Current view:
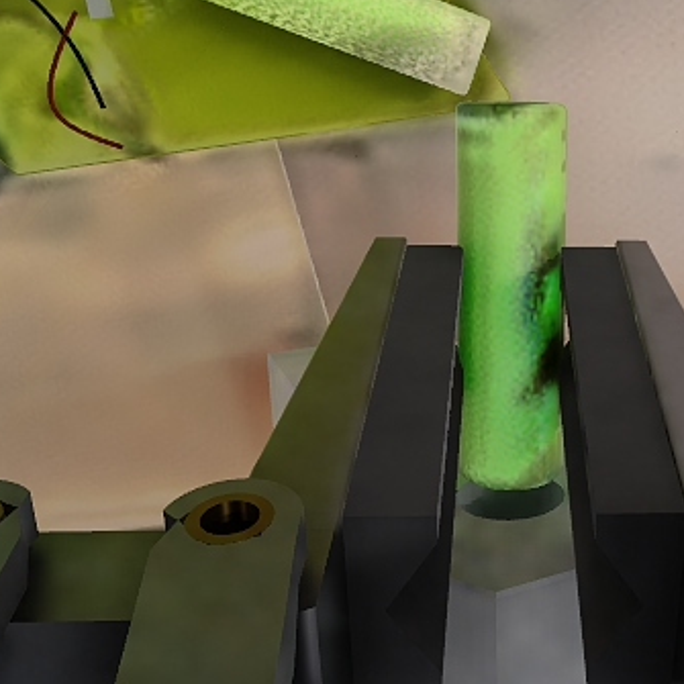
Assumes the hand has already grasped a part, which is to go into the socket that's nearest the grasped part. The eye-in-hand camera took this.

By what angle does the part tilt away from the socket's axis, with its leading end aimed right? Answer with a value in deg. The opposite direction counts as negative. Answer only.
-1
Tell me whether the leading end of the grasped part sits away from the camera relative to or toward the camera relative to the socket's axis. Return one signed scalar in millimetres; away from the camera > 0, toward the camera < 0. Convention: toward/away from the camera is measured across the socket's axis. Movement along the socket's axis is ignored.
4.1
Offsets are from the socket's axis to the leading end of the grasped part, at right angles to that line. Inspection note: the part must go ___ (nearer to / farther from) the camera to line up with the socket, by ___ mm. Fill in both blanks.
Nearer to, 4.1 mm
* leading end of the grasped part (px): (511, 472)
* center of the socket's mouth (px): (509, 495)
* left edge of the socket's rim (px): (454, 496)
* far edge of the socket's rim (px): (509, 472)
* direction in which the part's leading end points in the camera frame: [-0.02, 0.98, 0.22]
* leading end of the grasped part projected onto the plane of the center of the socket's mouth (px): (511, 482)
